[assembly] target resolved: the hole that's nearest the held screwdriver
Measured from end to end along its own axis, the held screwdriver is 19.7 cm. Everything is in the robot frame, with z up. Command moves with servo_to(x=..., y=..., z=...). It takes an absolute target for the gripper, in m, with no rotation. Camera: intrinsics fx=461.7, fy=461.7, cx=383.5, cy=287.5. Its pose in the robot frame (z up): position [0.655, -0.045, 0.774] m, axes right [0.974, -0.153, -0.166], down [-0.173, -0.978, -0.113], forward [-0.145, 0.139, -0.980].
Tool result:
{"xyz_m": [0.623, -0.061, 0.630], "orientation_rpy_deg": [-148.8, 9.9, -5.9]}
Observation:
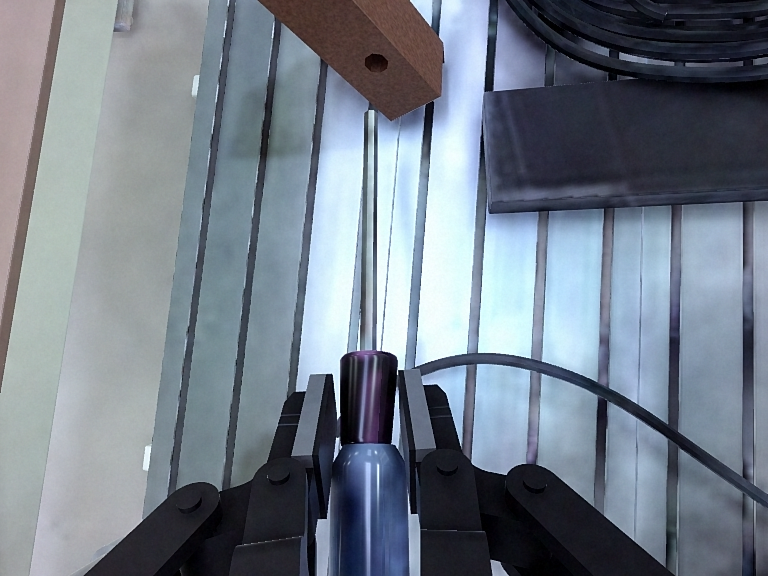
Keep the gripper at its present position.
servo_to(x=0.623, y=-0.061, z=0.630)
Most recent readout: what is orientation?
[-148.8, 9.9, -5.9]
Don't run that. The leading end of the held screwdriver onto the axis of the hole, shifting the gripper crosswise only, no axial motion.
servo_to(x=0.623, y=-0.061, z=0.630)
